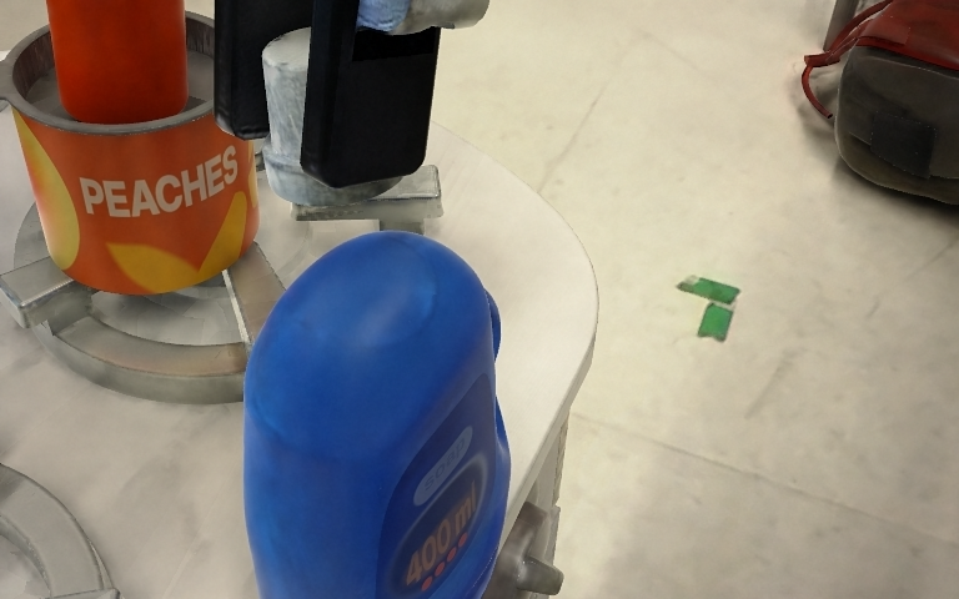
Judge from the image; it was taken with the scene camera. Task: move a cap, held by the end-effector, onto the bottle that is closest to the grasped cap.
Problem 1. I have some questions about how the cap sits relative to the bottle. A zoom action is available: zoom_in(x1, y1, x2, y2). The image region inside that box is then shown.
zoom_in(250, 130, 490, 370)
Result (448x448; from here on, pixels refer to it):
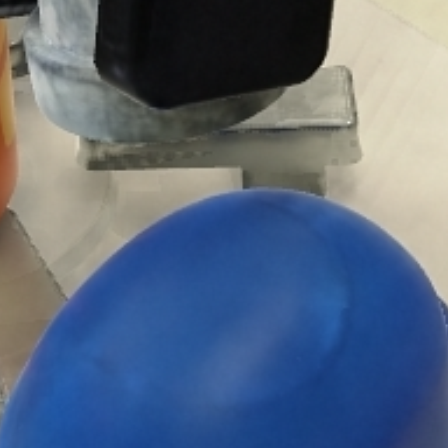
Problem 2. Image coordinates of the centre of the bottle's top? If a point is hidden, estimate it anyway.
[239, 246]
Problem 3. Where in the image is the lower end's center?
[167, 79]
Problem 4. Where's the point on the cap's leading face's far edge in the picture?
[166, 21]
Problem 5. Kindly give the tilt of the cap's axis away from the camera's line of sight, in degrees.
63°
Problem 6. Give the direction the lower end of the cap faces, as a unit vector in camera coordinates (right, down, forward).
[0.08, 0.82, 0.57]
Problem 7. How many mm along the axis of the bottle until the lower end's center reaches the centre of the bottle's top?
18.2 mm
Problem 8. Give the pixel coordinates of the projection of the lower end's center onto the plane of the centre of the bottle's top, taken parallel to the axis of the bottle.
[179, 218]
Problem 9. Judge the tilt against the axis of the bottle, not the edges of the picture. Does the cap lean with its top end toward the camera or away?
away
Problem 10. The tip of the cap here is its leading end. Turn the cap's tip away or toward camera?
away
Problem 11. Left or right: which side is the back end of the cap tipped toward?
Left
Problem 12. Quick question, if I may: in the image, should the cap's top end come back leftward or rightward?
It should come back 4° rightward.
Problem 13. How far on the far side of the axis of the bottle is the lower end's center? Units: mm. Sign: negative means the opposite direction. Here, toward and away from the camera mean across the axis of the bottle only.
4.8
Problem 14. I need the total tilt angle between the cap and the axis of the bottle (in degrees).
12°
